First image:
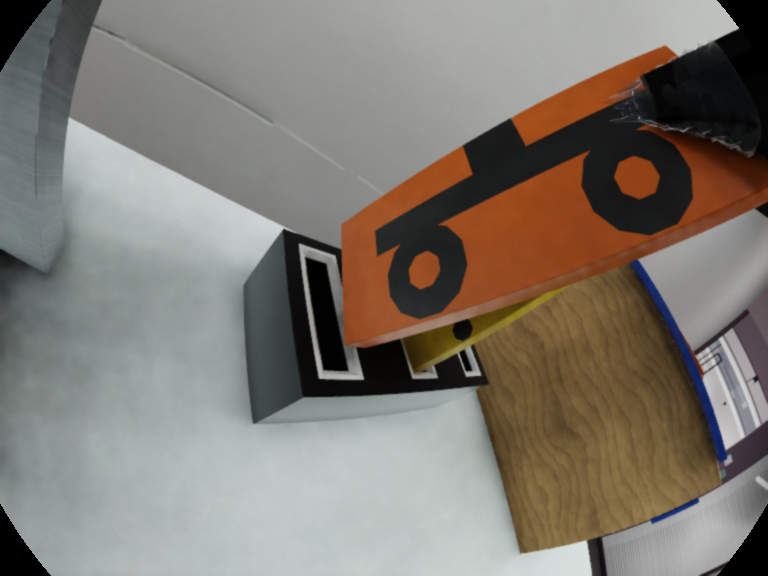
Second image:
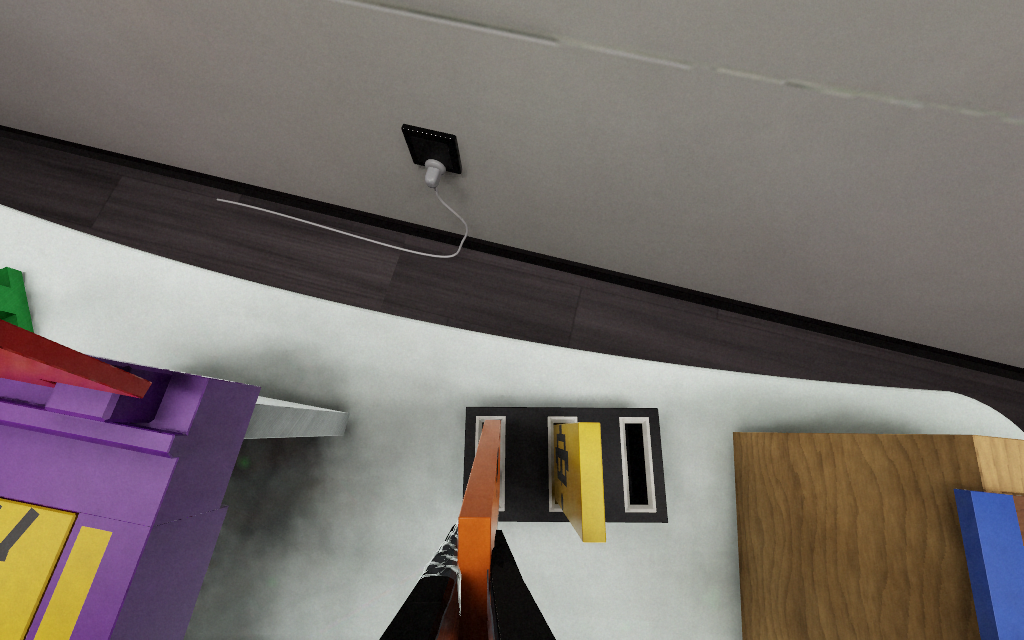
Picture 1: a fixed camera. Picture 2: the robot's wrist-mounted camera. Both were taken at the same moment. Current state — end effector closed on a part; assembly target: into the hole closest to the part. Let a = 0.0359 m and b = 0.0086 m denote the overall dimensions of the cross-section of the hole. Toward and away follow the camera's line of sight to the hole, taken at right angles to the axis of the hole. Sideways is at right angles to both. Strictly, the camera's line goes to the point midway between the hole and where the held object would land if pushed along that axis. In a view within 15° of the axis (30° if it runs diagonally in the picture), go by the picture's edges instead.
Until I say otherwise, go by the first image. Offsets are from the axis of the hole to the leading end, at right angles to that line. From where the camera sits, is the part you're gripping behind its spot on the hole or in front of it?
Behind

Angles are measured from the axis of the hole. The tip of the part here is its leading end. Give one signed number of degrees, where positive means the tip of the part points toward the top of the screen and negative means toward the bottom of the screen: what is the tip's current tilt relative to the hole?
10

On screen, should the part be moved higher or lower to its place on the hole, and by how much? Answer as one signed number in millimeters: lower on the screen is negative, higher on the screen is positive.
-1 mm

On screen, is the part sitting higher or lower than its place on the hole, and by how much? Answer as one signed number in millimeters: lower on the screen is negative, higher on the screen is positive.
+1 mm

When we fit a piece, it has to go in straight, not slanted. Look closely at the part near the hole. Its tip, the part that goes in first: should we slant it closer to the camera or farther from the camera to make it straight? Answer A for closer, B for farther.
A
